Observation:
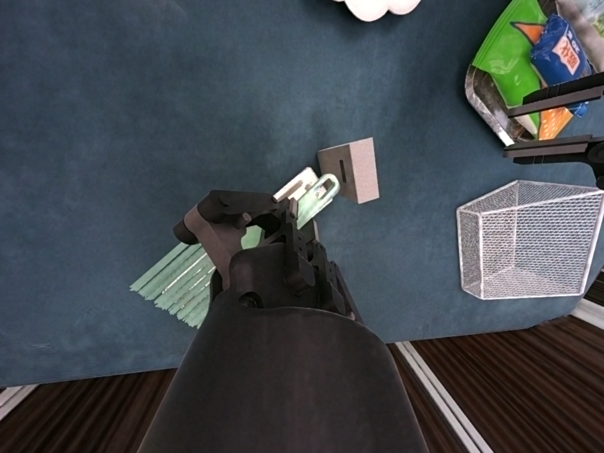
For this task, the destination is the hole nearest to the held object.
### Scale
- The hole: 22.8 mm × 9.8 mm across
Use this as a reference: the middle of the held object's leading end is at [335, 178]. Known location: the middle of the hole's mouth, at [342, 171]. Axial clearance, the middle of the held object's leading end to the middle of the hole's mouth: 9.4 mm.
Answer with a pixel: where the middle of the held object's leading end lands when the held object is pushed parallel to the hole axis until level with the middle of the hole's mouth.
[344, 176]

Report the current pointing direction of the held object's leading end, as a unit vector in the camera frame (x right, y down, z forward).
[0.72, -0.69, 0.05]

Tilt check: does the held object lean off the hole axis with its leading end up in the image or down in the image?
Up

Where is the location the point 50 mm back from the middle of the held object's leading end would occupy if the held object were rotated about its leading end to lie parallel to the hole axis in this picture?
[287, 193]

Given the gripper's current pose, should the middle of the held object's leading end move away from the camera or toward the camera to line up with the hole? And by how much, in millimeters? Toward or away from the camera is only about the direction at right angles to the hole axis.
Unclear from this view: probably between 2 mm toward and 10 mm away. I'd look again from closer, or from another side.

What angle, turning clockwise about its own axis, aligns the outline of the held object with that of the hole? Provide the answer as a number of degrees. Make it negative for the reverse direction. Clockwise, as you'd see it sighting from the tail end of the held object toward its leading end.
0
